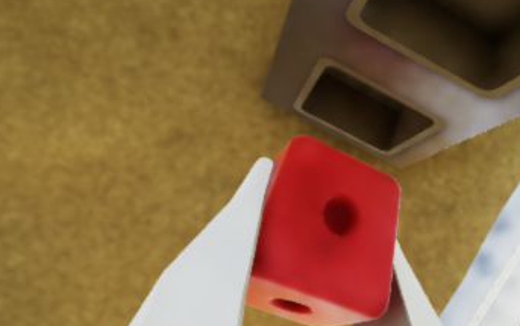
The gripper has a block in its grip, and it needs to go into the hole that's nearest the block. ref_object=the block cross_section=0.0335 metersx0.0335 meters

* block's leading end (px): (327, 176)
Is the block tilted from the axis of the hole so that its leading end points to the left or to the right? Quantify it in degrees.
left, 6°
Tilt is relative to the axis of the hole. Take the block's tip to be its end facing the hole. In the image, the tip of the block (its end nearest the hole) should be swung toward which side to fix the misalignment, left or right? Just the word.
right
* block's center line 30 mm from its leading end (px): (296, 289)
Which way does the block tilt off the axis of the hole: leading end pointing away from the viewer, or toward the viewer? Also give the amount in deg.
away, 13°
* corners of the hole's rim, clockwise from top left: (327, 63), (438, 122), (385, 152), (299, 108)
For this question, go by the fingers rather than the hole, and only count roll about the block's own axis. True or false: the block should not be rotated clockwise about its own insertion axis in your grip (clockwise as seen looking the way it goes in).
False
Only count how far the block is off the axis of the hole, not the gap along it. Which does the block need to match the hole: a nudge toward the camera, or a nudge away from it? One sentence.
It needs a nudge away from the camera.
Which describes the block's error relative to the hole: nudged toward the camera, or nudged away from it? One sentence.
It's nudged toward the camera.
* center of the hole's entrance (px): (361, 114)
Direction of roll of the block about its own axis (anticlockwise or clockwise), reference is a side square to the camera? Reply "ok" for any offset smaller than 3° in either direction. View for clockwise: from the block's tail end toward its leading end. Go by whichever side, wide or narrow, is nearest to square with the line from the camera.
clockwise
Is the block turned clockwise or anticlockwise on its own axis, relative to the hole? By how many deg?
clockwise, 5°
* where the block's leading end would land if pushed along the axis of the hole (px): (357, 104)
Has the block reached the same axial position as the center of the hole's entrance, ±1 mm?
no
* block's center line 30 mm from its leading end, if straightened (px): (282, 288)
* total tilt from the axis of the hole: 14°
